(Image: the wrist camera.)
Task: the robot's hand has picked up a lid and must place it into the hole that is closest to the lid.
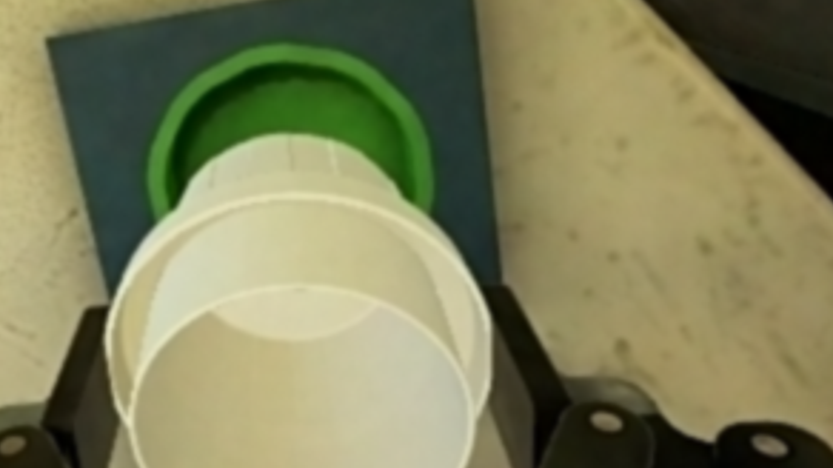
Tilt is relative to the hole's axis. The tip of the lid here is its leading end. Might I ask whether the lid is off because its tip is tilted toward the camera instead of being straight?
Yes
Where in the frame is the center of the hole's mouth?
(288, 185)
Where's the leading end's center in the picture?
(289, 241)
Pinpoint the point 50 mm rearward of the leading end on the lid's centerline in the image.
(296, 375)
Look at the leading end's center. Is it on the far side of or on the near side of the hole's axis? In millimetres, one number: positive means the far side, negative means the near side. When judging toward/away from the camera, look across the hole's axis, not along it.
12.7
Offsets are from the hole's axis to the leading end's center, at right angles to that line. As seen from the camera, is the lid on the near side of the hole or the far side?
far
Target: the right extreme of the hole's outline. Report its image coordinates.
(416, 181)
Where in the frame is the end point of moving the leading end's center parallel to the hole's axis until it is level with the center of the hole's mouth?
(289, 234)
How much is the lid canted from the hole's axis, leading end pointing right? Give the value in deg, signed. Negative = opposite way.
-0.4
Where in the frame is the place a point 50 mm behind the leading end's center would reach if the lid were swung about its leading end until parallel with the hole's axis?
(293, 349)
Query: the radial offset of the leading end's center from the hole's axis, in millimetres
12.7 mm
